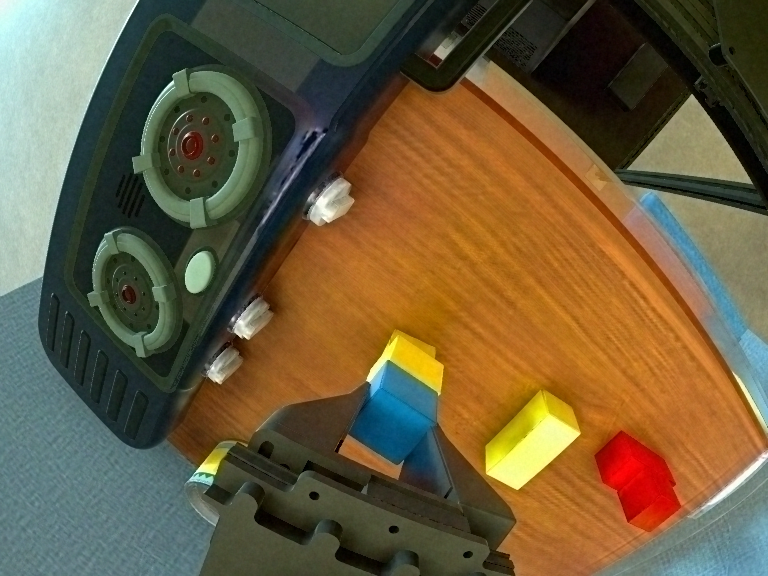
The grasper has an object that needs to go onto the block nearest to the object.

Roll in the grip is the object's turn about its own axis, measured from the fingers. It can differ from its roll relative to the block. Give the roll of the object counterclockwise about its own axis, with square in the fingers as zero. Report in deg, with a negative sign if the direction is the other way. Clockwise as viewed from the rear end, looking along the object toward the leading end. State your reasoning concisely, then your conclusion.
Across its leading end, its midline runs from [371, 379] to [420, 412]
Square in the fingers, that would run from [368, 383] to [423, 408]
So it's rolled about 10° clockwise
So: -10
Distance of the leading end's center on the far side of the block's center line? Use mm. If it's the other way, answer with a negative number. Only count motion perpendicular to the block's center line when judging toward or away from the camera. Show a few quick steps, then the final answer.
Leading end at [396, 396], block at [398, 396]
Gap along the axis ≈ 2.9 mm
Pushed straight on, it lands at [397, 392]
Its miss has a component of 2.9 px closer to the camera
Scale that way ≈ 1.66 px/mm
Offset = 2.9 / 1.66 = 1.7 mm
So: -1.7
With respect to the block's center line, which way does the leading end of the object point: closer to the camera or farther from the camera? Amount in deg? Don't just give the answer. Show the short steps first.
If it were straight, the object would be seen about 35° from end-on
It's seen about 29° from end-on
Its rear end leans 35 - 29 = 6° closer to the camera, so its leading end points farther from the camera
So: farther, 6°
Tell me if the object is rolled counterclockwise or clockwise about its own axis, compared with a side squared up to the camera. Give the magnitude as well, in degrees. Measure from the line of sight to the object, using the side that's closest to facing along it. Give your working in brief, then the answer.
Across its leading end, its midline runs from [371, 379] to [420, 412]
Square to the camera, that would run from [366, 389] to [426, 402]
So it's rolled about 24° clockwise
So: clockwise, 24°
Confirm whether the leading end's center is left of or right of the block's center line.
left
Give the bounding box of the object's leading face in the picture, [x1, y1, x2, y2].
[355, 357, 438, 431]
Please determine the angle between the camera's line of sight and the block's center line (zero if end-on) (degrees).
35°
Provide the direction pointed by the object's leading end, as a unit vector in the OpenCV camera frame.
[0.14, -0.22, 0.97]
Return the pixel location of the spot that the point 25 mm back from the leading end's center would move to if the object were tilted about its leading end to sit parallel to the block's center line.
[386, 427]
